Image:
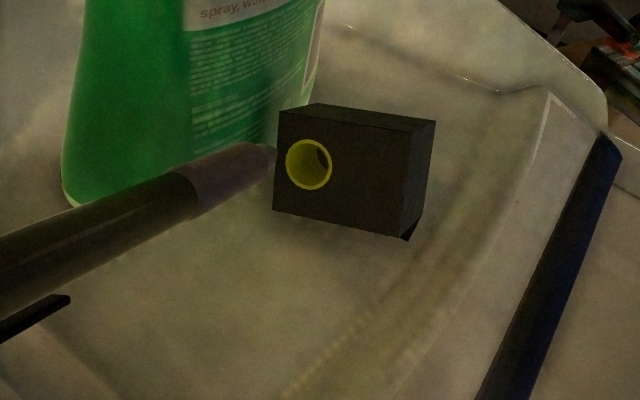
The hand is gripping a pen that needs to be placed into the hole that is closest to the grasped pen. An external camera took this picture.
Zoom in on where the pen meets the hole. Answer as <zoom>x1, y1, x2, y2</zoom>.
<zoom>180, 30, 380, 230</zoom>
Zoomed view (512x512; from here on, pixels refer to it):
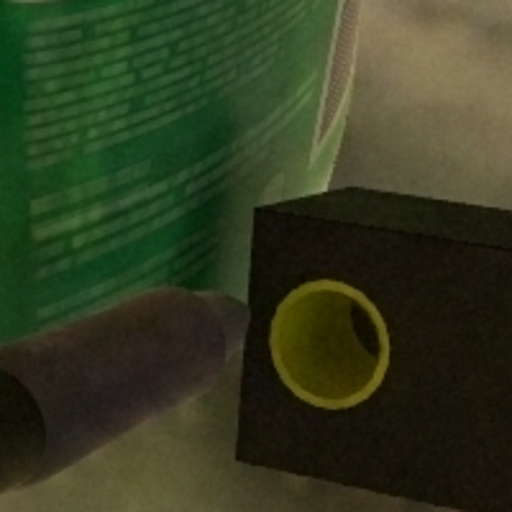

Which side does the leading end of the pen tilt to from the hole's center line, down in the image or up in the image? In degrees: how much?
Up, 3°

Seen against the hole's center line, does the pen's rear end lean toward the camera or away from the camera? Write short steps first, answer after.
Leading end at [239, 313]
30 mm back along its center line: [100, 377]
If it were straight, that would be at [81, 368]
The difference has a component of 14.4 px toward the camera
At about 9.7 px/mm, that's 14.4 / 9.7 = 1.5 mm
Its rear end leans asin(1.5 / 30) = 3° that way, so its leading end points away from the camera
Answer: Toward

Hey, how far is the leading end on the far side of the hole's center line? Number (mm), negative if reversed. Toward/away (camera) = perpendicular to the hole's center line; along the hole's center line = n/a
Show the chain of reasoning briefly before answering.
Leading end at [239, 313], hole at [328, 345]
Gap along the axis ≈ 14.3 mm
Pushed straight in, it lands at [298, 292]
Its miss has a component of 9.5 px away from the camera
Scale that way ≈ 8.09 px/mm
Offset = 9.5 / 8.09 = 1.2 mm
Answer: 1.2
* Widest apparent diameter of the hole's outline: 111 px
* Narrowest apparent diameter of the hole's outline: 99 px
